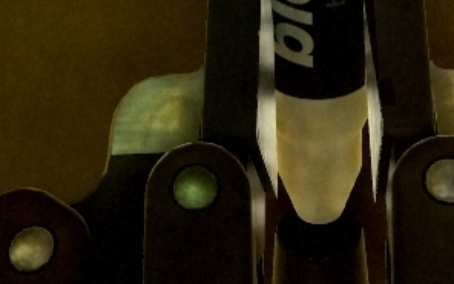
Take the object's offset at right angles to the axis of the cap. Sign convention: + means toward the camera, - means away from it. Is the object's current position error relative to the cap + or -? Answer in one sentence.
The error is -.
